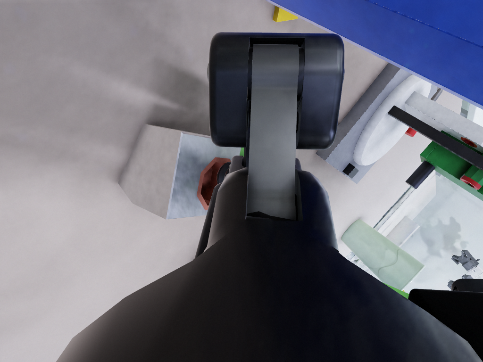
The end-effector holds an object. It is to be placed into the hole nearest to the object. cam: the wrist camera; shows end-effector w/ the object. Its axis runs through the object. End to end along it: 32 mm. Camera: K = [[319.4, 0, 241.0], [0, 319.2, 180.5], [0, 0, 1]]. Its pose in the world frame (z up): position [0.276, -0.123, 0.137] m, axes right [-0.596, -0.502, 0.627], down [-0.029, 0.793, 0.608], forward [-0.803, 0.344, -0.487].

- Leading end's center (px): [225, 175]
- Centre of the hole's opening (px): [217, 184]
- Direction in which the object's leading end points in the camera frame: [-0.73, -0.23, 0.64]
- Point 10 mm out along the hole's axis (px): [230, 188]
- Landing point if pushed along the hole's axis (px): [224, 175]
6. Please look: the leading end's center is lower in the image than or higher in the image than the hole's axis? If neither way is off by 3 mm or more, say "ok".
Higher
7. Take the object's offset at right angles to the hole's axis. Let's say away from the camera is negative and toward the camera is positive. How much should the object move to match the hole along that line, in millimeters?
+3.4 mm
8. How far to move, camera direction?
3.4 mm toward the camera.
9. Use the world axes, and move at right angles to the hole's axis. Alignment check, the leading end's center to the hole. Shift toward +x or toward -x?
+x
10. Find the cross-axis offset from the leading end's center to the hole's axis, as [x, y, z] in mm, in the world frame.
[4.4, 5.1, 2.2]
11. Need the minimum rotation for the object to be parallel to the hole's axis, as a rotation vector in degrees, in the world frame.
[0, -4, -2]
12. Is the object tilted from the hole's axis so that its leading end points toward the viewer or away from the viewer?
Away
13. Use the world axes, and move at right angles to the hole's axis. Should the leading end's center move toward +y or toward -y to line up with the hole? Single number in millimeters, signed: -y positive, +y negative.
-5.1
